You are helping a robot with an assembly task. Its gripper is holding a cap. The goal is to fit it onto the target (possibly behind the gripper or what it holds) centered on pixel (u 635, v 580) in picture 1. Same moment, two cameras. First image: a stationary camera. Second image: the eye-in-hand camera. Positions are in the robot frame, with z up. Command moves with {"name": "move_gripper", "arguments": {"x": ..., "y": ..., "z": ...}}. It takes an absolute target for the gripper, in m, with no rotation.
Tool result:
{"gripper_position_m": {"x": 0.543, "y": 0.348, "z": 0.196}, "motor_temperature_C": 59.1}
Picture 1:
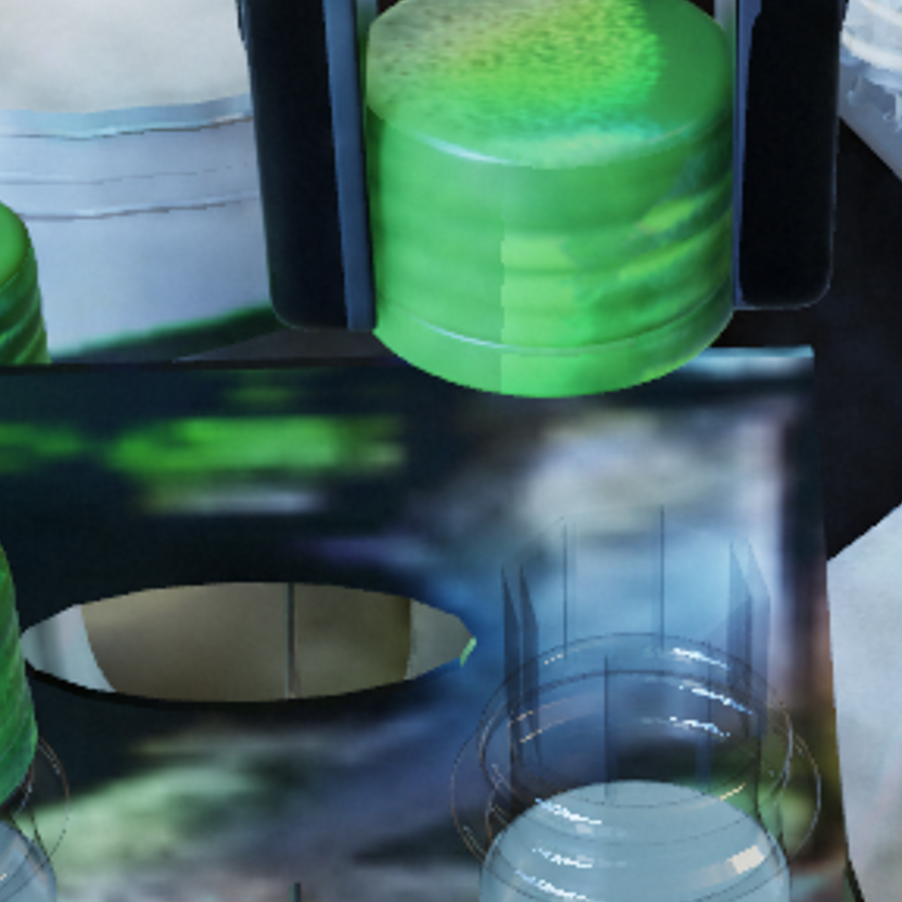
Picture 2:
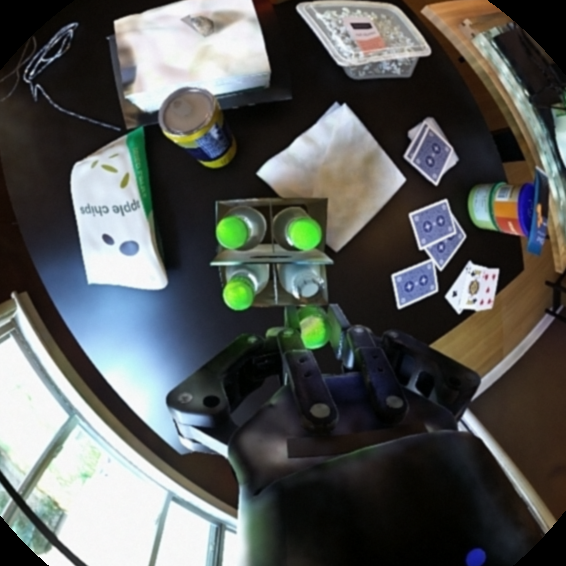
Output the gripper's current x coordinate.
0.543 m
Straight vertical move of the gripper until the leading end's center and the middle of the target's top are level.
{"name": "move_gripper", "arguments": {"x": 0.543, "y": 0.348, "z": 0.164}}
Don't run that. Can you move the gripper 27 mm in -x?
{"name": "move_gripper", "arguments": {"x": 0.516, "y": 0.348, "z": 0.196}}
